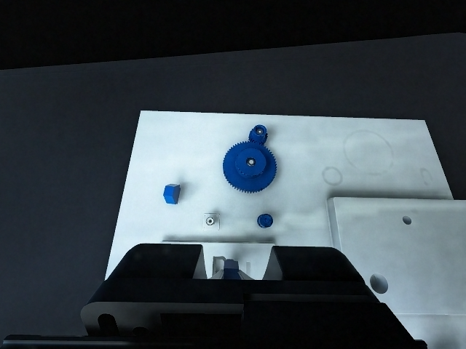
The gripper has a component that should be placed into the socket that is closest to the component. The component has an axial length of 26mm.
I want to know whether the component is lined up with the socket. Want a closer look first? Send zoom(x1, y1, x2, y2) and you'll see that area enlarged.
zoom(180, 220, 280, 320)
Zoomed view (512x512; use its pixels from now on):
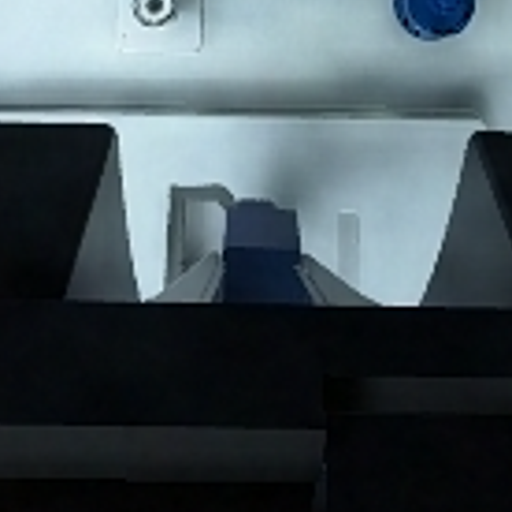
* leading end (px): (257, 248)
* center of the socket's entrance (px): (205, 253)
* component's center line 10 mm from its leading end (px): (258, 272)
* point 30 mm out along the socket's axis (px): (197, 297)
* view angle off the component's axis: 21 degrees
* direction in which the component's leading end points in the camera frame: [-0.02, 0.12, 0.99]
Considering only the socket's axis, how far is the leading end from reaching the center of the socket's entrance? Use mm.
Hard to tell when looking along the axis: probably 3 to 23 mm. A side view would settle it.
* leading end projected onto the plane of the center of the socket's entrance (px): (257, 238)
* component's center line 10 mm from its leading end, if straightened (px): (258, 261)
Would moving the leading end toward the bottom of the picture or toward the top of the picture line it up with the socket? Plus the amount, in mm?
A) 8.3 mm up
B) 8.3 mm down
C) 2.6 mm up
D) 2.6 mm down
D
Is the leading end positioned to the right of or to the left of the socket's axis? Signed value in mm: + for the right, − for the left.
+9.7
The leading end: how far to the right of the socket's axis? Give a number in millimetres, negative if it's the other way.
+9.7
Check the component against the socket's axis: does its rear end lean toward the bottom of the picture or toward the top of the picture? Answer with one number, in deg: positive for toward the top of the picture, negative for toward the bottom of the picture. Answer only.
-10
